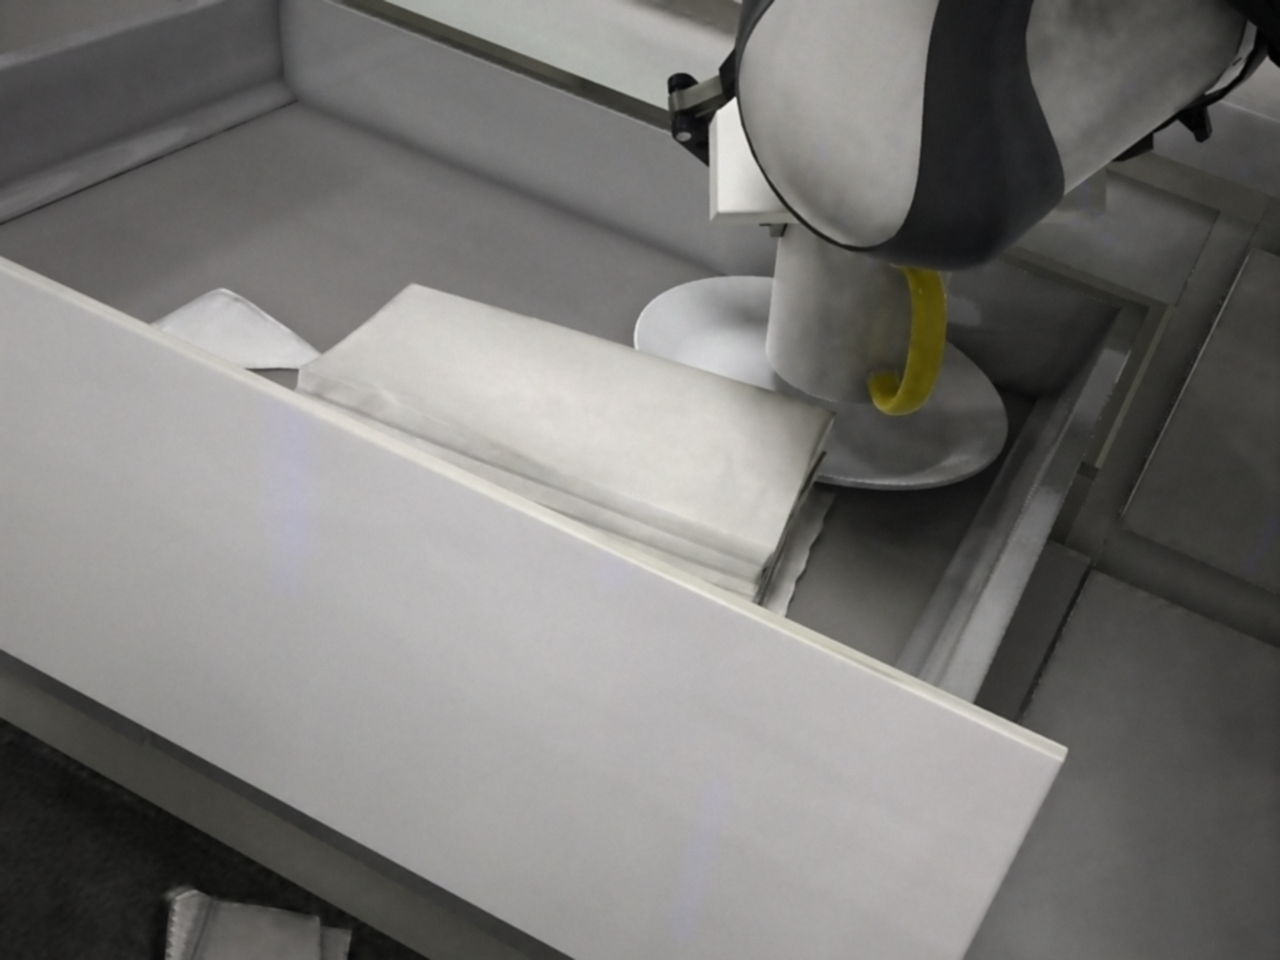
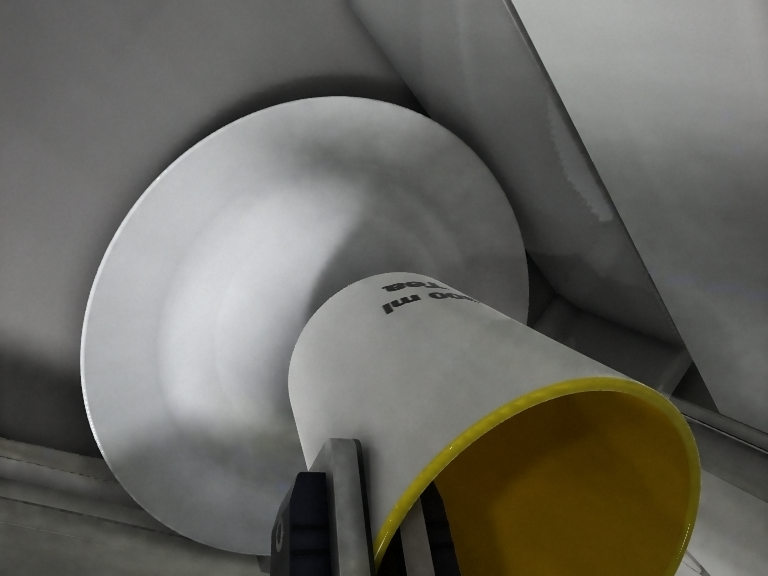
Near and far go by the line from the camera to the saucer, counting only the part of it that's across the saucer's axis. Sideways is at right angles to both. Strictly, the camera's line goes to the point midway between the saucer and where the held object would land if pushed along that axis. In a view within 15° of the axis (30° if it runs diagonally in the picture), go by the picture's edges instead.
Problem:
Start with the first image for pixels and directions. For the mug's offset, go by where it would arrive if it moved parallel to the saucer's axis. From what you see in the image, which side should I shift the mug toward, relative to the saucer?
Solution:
The left
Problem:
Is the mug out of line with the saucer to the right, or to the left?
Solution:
right
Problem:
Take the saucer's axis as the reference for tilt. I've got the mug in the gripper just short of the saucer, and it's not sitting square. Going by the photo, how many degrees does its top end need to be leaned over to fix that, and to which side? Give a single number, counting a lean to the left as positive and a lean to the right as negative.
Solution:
-7°
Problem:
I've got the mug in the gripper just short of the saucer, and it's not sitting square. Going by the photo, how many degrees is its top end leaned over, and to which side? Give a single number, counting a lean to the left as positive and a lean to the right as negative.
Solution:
7°
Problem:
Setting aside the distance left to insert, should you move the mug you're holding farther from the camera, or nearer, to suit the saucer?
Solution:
Farther
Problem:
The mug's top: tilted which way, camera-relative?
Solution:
Toward the camera.
